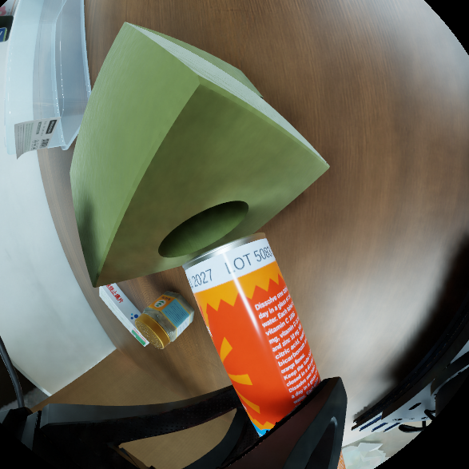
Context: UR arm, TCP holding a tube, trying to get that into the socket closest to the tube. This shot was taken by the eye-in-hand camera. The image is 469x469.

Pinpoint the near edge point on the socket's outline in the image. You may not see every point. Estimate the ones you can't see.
(194, 215)
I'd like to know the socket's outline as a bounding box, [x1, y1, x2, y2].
[158, 200, 248, 257]
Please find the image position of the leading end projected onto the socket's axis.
(214, 249)
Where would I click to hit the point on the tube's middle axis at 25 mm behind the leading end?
(253, 322)
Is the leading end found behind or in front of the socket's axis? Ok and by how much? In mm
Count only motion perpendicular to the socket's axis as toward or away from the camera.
8.1 mm behind
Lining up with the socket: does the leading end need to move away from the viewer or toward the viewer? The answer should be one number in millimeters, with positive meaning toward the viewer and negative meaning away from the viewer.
+8.1
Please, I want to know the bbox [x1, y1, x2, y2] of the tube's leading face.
[182, 231, 264, 266]
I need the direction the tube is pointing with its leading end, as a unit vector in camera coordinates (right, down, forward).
[-0.36, -0.89, 0.29]
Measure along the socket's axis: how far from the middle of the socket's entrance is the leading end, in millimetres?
5.7 mm
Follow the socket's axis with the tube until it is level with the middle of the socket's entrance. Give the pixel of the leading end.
(215, 235)
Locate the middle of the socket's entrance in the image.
(205, 232)
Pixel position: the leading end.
(223, 250)
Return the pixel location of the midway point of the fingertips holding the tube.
(291, 384)
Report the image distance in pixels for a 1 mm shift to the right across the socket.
3.5
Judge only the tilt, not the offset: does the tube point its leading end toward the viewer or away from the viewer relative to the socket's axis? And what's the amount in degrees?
5° toward
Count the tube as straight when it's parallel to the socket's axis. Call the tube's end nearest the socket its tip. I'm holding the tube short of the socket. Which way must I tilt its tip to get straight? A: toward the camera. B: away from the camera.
B
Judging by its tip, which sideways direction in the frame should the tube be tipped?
Left
